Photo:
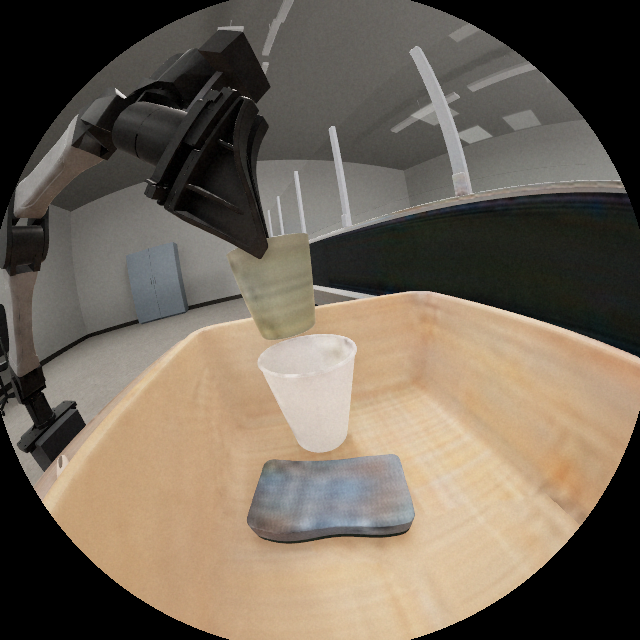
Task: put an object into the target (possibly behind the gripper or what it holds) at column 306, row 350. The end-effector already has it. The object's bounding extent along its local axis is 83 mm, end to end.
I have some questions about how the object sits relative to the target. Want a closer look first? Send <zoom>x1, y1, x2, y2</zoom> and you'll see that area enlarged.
<zoom>180, 210, 380, 410</zoom>
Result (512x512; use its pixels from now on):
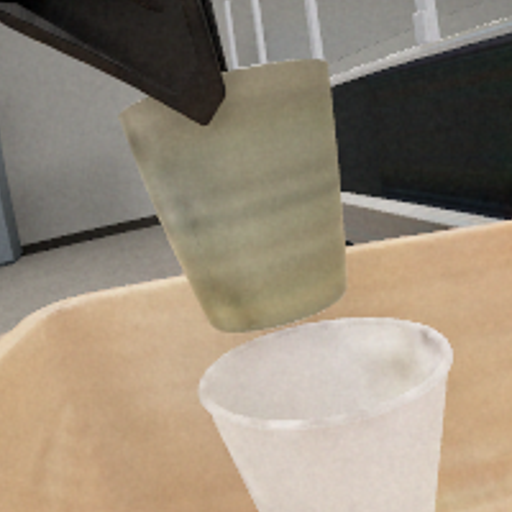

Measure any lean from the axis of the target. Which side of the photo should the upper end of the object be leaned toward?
The right.

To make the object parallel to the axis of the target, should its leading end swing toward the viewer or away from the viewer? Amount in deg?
1.4 degrees away

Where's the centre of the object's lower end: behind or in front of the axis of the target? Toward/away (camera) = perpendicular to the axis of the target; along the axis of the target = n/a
Behind
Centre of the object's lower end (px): (279, 307)
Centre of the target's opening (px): (323, 360)
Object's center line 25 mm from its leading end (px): (261, 243)
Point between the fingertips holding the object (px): (220, 107)
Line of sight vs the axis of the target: 67.6 degrees
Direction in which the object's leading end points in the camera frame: [0.22, 0.94, 0.25]
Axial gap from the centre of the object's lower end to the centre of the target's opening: 14.4 mm
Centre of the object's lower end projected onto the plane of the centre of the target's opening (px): (285, 343)
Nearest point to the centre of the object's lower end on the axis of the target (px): (317, 321)
